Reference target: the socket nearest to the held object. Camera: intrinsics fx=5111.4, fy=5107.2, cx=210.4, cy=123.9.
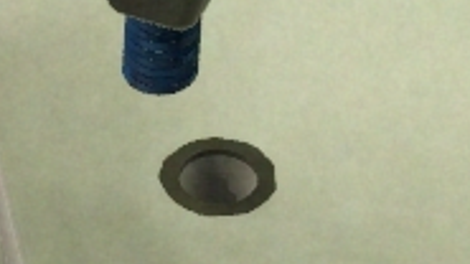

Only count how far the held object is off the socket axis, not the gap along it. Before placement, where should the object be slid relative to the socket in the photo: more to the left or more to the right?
It should be slid more to the right.
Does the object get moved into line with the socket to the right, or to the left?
right
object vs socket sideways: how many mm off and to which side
6.8 mm, left
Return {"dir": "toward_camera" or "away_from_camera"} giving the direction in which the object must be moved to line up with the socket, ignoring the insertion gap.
{"dir": "away_from_camera"}
